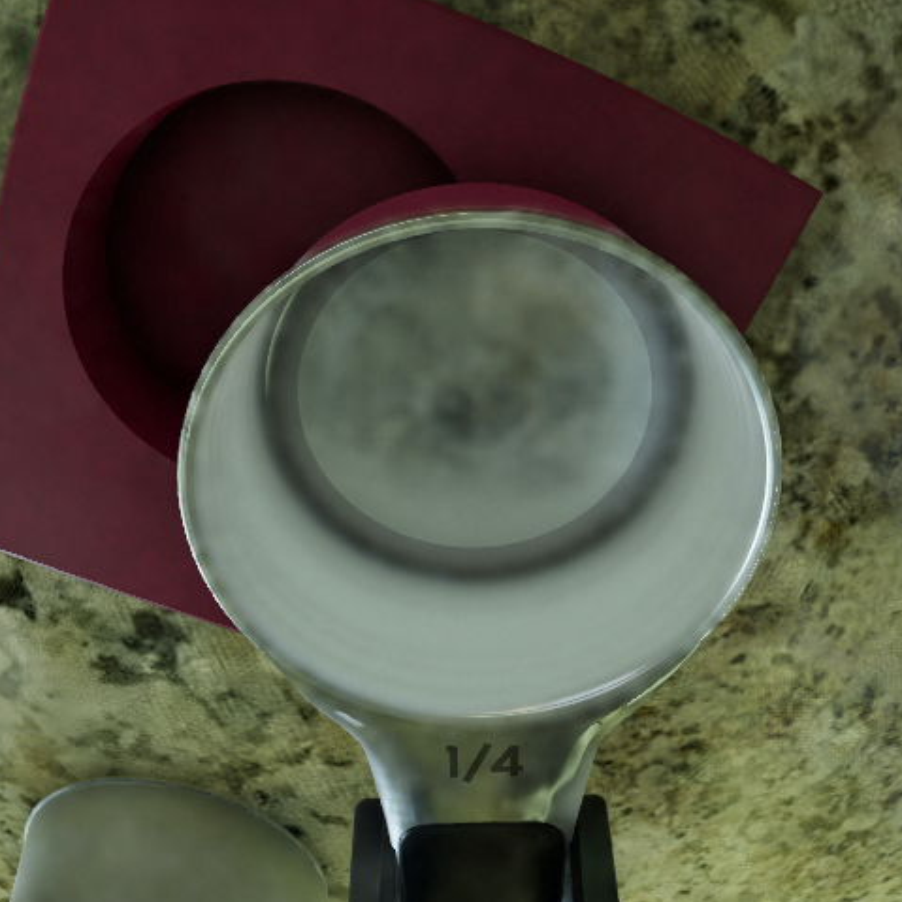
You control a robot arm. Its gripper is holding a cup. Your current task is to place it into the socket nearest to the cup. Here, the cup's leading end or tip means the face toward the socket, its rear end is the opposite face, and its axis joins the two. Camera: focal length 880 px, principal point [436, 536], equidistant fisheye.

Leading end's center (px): [475, 399]
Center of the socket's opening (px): [268, 300]
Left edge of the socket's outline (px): [62, 273]
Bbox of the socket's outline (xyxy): [62, 80, 489, 489]
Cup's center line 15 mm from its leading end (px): [479, 462]
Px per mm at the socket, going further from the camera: 7.2
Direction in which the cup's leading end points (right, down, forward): [0.01, -0.58, 0.82]
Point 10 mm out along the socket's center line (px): [255, 327]
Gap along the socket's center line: 12 mm
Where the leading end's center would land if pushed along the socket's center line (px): [471, 362]
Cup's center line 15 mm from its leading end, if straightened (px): [481, 459]

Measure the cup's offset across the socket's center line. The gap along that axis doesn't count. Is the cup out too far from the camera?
Yes

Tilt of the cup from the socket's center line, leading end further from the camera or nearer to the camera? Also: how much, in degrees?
Nearer, 1.4°

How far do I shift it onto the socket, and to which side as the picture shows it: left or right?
28 mm to the left
